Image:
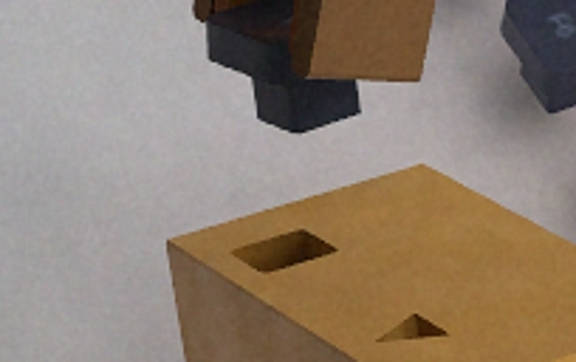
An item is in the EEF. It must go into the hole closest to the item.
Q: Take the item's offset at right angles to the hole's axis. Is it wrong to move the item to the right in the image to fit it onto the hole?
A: Yes
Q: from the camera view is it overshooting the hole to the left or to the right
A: to the right
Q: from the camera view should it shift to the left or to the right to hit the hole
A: to the left
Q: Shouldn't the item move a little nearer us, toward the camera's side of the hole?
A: No
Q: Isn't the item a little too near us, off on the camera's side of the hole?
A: Yes
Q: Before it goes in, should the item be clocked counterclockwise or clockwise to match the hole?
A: clockwise
